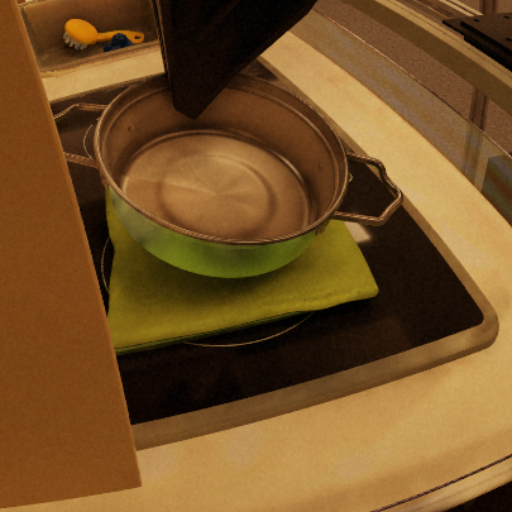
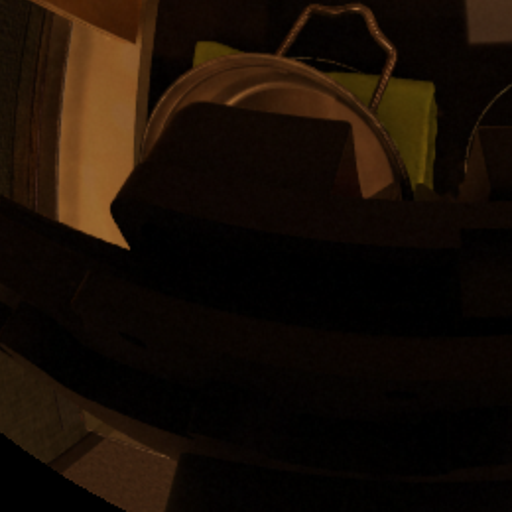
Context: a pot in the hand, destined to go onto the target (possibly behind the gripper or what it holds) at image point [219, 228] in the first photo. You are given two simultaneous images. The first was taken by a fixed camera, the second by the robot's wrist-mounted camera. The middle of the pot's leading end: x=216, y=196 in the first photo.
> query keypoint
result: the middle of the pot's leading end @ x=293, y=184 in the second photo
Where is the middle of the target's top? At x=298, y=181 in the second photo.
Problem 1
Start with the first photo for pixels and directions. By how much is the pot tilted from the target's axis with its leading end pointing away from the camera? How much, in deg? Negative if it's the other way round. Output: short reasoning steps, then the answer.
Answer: Leading end at x=216, y=196
20 mm back along its center line: x=221, y=159
If it were straight, that would be at x=212, y=155
The difference has a component of 4.2 px towards the camera
At about 1.41 px/mm, that's 4.2 / 1.41 = 3.0 mm
Its tail end leans asin(3.0 / 20) = 9° that way, so its leading end points away from the camera
Answer: 9

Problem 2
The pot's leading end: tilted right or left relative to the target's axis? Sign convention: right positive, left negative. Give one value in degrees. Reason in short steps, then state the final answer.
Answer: Leading end at x=216, y=196
20 mm back along its center line: x=221, y=159
If it were straight, that would be at x=212, y=155
The difference has a component of 8.6 px right
At about 2.52 px/mm, that's 8.6 / 2.52 = 3.4 mm
Its tail end leans asin(3.4 / 20) = 10° that way, so its leading end points left
Answer: -10

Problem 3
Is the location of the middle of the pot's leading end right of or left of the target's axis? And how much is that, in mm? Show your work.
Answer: Leading end at x=216, y=196, target at x=219, y=228
Gap along the axis ≈ 15.9 mm
Pushed straight on, it lands at x=218, y=226
Its miss has a component of 1.7 px left
Scale that way ≈ 2.29 px/mm
Offset = 1.7 / 2.29 = 0.7 mm
Answer: Left, 0.7 mm
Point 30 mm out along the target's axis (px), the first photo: x=215, y=169
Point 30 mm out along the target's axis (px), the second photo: x=281, y=188
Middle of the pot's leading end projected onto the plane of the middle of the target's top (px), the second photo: x=301, y=180

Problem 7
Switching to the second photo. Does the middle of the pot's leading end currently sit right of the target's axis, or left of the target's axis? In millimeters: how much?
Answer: Right, 1.5 mm
